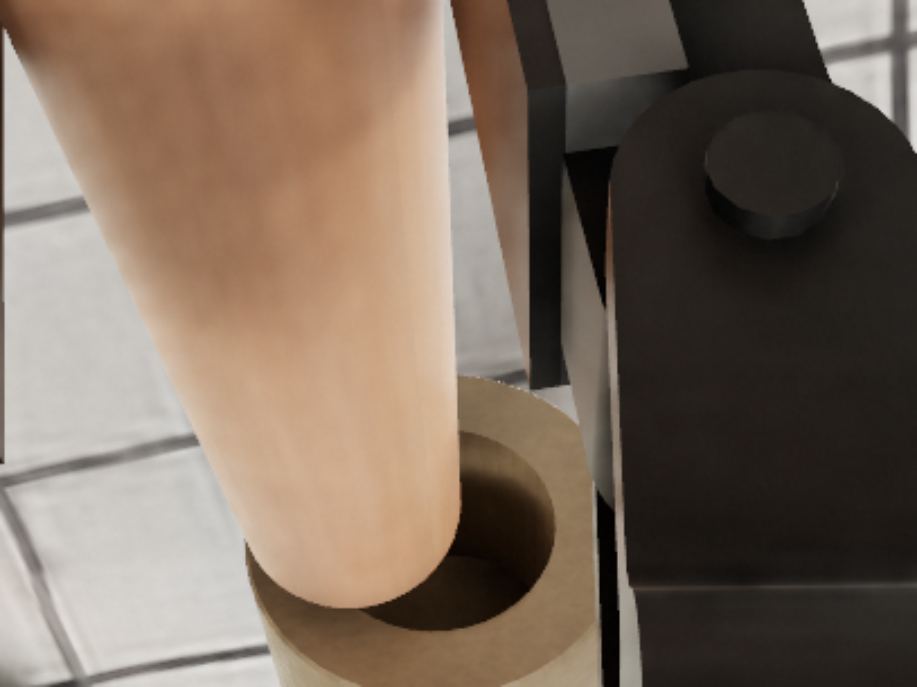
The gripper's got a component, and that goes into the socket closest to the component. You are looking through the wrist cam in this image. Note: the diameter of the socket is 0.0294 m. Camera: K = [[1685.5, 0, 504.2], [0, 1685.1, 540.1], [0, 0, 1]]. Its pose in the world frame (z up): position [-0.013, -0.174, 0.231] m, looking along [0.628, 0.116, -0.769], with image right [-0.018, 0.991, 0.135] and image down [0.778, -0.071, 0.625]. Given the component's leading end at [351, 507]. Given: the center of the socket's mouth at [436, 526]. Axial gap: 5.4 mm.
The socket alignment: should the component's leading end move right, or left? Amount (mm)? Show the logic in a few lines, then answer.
Leading end at [351, 507], socket at [436, 526]
Gap along the axis ≈ 5.4 mm
Pushed straight in, it lands at [356, 530]
Its miss has a component of 80.5 px left
Scale that way ≈ 8.1 px/mm
Offset = 80.5 / 8.1 = 9.9 mm
Final answer: Right, 9.9 mm
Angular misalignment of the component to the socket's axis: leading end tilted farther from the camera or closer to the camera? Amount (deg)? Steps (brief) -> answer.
Leading end at [351, 507]
50 mm back along its center line: [312, 344]
If it were straight, that would be at [301, 226]
The difference has a component of 106.0 px closer to the camera
At about 8.19 px/mm, that's 106.0 / 8.19 = 12.9 mm
Its rear end leans asin(12.9 / 50) = 15° that way, so its leading end points farther from the camera
Final answer: Farther, 15 degrees
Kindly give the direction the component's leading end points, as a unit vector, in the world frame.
[0.82, 0.08, -0.56]
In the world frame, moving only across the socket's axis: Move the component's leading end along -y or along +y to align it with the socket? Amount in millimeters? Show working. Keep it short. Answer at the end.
Move right ≈ 9.9 mm, along [-0.09, 1.00, 0.00]
Move farther from the camera ≈ -1.1 mm, along [-0.33, -0.03, -0.94]
y: 9.9 × 1.0 + -1.1 × -0.03 = 9.9 mm
Final answer: +y, 9.9 mm
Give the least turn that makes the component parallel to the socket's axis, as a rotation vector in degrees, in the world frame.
[1, -15, 0]
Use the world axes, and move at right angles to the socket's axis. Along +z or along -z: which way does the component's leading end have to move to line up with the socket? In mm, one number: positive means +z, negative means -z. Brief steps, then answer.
Move right ≈ 9.9 mm, along [-0.09, 1.00, 0.00]
Move farther from the camera ≈ -1.1 mm, along [-0.33, -0.03, -0.94]
z: 9.9 × 0.0 + -1.1 × -0.94 = 1.0 mm
Final answer: 1.0
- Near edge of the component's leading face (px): [365, 610]
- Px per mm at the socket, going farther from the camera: 6.9
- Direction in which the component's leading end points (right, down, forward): [-0.01, 0.28, 0.96]
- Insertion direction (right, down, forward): [0.02, 0.52, 0.85]
